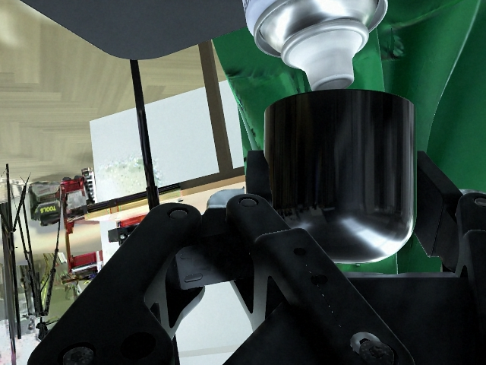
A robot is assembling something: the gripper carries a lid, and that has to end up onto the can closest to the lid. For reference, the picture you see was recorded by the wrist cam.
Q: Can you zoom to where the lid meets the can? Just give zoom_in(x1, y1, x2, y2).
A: zoom_in(226, 30, 486, 290)
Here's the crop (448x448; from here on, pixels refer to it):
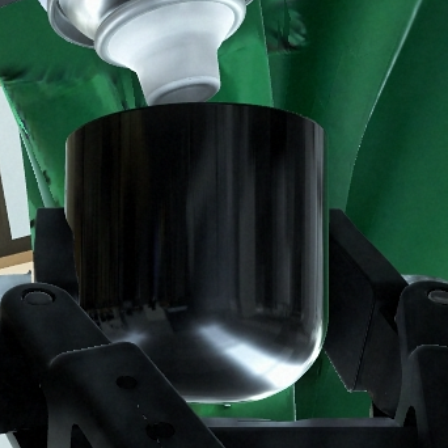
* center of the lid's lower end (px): (192, 146)
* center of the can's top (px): (184, 97)
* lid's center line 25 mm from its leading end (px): (191, 264)
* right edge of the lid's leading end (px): (328, 140)
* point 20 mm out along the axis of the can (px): (204, 188)
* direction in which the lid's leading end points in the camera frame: [0.04, -0.99, 0.15]
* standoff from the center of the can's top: 0.0103 m
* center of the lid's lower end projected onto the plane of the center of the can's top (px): (182, 100)
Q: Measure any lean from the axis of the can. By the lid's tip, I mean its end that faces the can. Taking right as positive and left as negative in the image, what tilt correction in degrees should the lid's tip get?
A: -12.2°
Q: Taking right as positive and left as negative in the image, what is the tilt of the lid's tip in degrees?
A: 12.2°
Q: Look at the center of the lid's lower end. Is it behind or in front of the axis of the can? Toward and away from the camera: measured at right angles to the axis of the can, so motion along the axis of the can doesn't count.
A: behind
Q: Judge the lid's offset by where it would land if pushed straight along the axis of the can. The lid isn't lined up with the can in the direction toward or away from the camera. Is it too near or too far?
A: Too far
